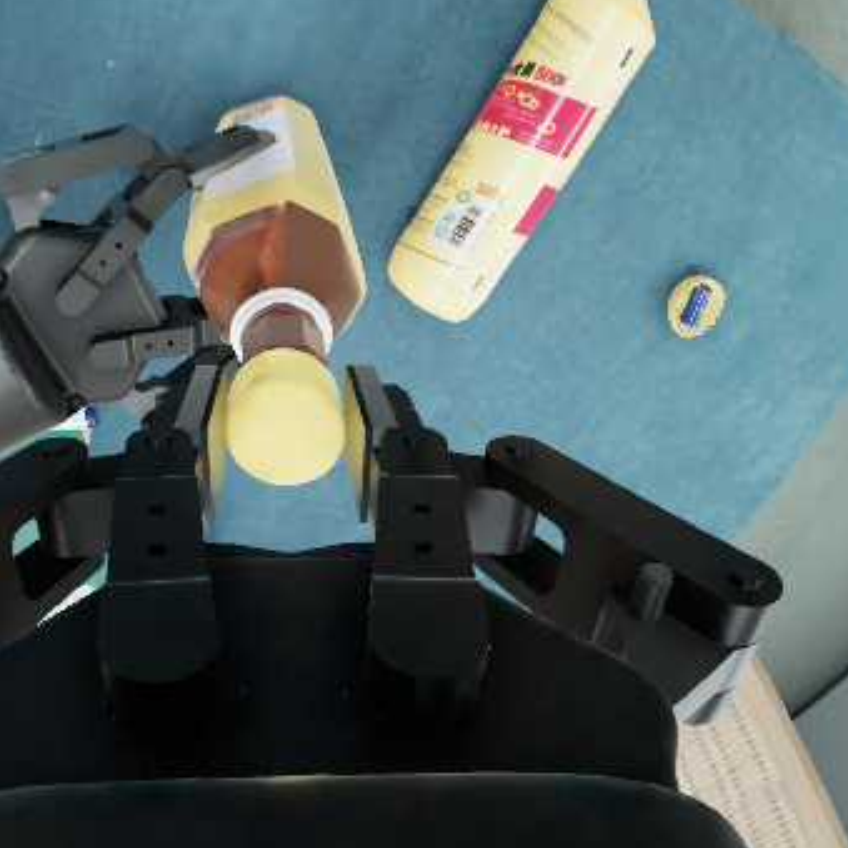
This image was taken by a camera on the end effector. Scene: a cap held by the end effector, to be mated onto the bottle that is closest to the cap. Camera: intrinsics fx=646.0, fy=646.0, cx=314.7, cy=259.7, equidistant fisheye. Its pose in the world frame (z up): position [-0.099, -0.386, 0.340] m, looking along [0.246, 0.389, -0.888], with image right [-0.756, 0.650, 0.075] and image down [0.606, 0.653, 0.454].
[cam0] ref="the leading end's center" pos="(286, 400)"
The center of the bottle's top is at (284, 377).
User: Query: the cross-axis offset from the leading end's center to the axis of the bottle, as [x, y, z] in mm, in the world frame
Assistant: [-1.4, -2.0, 0.0]

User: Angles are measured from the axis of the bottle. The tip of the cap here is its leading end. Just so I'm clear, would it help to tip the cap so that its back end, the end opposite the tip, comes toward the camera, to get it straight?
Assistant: No

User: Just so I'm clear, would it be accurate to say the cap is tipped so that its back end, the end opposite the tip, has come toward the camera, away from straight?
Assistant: Yes

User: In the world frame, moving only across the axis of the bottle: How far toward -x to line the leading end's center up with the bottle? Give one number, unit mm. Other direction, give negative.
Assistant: +1.4

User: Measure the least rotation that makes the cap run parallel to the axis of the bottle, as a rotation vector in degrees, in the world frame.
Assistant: [-12, 9, 0]

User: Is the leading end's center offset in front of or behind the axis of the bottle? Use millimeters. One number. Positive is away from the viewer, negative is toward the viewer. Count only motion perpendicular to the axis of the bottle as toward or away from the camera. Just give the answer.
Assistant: +2.5

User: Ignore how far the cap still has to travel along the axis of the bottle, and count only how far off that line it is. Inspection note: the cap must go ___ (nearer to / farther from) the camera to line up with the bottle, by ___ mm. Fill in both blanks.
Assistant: Nearer to, 2.5 mm

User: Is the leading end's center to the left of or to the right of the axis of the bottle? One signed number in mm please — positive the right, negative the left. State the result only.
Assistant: +0.2

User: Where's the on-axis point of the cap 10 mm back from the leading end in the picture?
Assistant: (287, 417)

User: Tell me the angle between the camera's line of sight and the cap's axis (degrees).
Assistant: 25

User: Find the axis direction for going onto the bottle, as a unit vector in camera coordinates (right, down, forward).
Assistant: [-0.08, -0.45, 0.89]

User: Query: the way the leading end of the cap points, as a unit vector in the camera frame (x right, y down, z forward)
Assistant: [-0.06, -0.21, 0.97]

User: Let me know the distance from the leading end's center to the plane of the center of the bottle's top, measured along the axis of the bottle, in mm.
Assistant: 6.7

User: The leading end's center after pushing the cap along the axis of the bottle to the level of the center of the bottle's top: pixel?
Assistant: (285, 384)

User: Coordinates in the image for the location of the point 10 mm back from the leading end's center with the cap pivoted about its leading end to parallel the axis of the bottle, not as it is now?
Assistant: (287, 426)
